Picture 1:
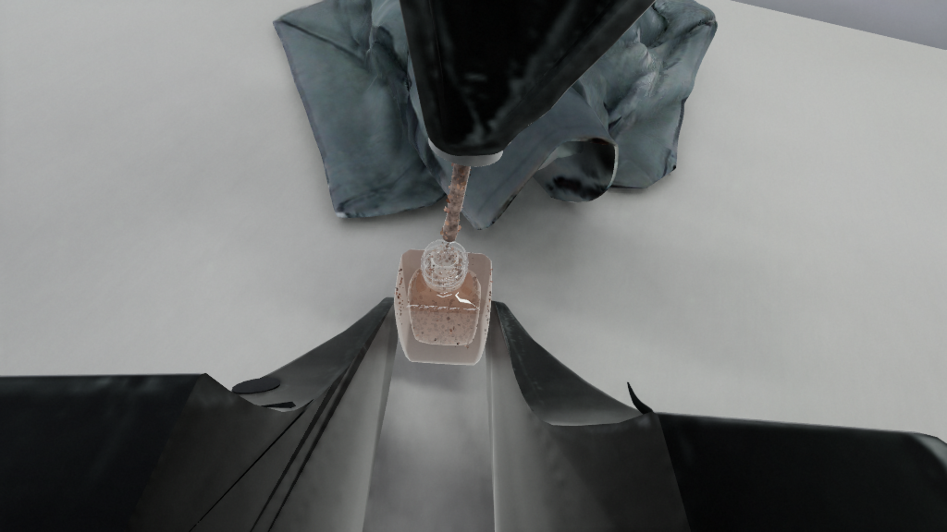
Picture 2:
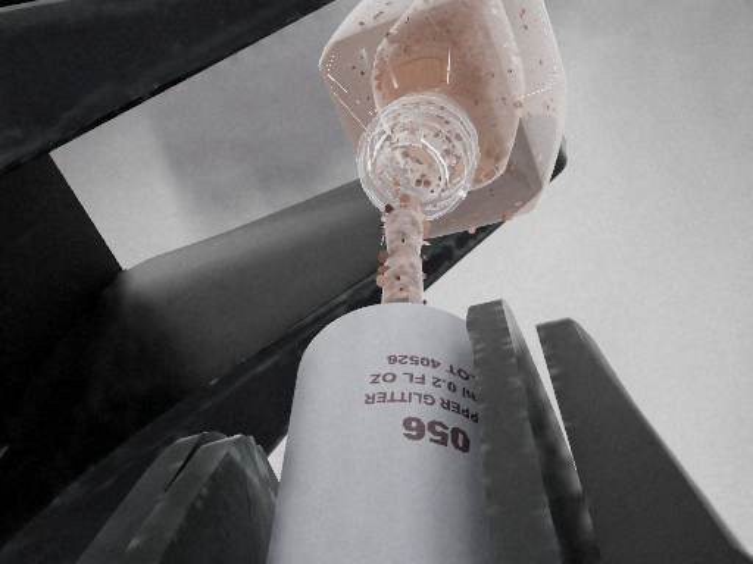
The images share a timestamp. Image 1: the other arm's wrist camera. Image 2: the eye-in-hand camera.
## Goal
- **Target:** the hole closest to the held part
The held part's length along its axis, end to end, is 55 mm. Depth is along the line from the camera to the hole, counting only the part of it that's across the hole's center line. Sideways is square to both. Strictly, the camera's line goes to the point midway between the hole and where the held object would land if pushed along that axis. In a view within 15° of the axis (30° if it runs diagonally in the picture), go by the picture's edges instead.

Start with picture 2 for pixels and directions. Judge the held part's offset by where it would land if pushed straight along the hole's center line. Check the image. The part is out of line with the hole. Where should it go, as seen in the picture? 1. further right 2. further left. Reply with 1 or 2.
2
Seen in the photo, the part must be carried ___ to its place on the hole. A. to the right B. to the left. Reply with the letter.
B
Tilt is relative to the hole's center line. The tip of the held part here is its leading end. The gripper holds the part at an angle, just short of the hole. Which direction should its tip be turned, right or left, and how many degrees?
Right, 11 degrees
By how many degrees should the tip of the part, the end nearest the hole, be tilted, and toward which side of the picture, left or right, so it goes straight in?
11° to the right
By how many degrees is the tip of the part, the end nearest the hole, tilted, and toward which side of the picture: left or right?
11° to the left
